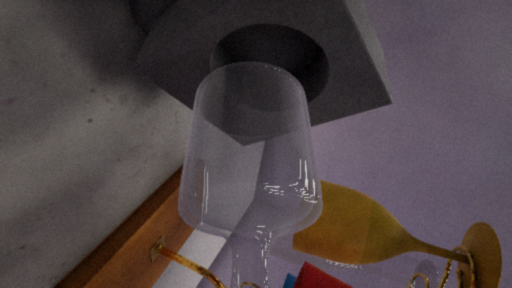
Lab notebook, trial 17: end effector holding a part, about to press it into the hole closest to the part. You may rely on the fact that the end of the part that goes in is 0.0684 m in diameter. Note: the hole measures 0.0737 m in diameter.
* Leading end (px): [250, 106]
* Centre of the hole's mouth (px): [268, 75]
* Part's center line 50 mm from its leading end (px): [250, 177]
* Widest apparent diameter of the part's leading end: 110 px
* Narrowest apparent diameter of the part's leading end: 77 px
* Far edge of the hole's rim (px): [262, 110]
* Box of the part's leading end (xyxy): [195, 60, 305, 138]
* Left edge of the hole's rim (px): [210, 68]
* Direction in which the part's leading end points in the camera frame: [-0.01, -0.82, 0.57]
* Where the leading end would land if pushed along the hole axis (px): [253, 84]
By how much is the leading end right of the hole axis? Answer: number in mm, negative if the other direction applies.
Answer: -8.6
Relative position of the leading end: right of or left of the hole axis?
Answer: Left
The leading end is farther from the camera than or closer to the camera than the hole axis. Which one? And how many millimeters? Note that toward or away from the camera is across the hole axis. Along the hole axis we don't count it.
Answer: Farther, 9.7 mm
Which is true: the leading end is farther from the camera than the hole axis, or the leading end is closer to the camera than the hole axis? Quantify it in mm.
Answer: Farther, 9.7 mm
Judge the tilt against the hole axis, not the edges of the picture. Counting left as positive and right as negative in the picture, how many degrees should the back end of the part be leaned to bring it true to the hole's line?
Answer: 6°
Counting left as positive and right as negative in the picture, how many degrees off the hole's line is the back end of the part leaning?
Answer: -6°
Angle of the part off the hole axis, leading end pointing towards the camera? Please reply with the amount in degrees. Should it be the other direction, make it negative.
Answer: -6
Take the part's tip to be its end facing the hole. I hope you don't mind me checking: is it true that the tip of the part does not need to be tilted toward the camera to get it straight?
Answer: No
